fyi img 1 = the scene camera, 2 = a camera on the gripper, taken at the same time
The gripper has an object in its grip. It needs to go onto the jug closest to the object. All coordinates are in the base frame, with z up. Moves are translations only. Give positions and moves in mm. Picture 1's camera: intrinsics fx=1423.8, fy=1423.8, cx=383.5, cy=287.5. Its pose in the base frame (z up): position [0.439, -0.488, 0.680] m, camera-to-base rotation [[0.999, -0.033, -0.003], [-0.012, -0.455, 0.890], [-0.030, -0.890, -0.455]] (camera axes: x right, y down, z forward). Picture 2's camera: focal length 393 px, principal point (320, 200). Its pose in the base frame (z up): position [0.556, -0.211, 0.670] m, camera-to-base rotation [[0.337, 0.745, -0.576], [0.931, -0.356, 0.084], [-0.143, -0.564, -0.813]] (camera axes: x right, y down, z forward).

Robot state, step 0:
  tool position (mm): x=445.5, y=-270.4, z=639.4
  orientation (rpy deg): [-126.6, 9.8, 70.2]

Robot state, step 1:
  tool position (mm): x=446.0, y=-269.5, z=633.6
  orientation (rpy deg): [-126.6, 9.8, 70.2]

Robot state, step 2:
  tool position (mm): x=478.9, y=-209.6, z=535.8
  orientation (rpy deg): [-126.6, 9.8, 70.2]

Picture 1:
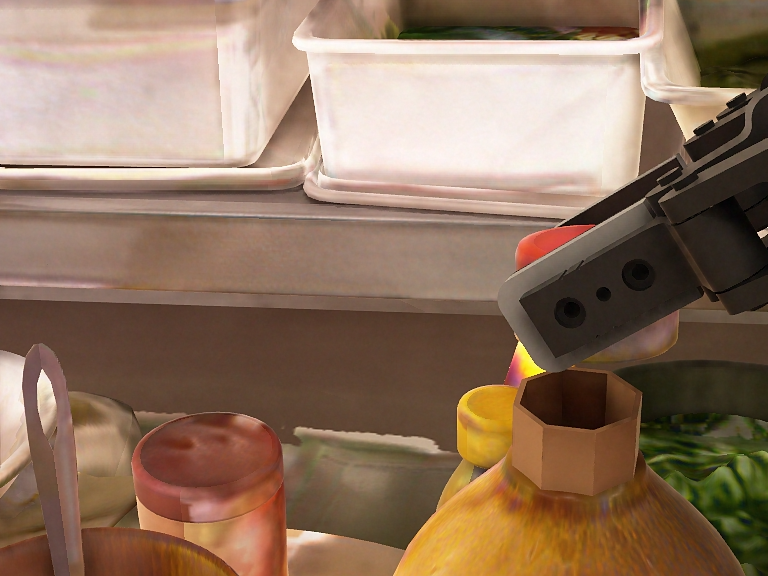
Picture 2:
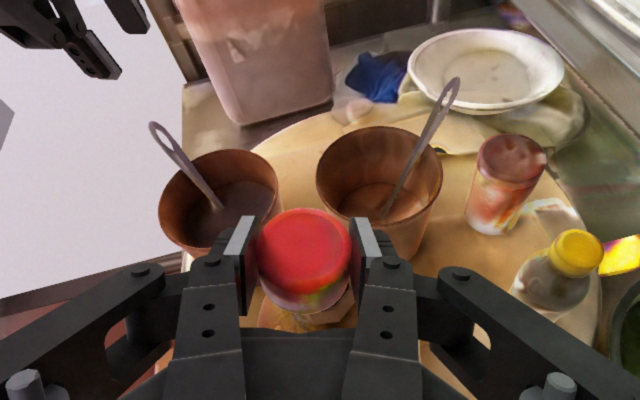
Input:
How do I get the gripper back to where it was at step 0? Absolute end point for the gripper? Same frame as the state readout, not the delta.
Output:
x=445.5, y=-270.4, z=639.4
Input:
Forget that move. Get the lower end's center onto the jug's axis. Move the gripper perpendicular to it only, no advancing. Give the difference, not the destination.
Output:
x=-2.5, y=4.7, z=0.0
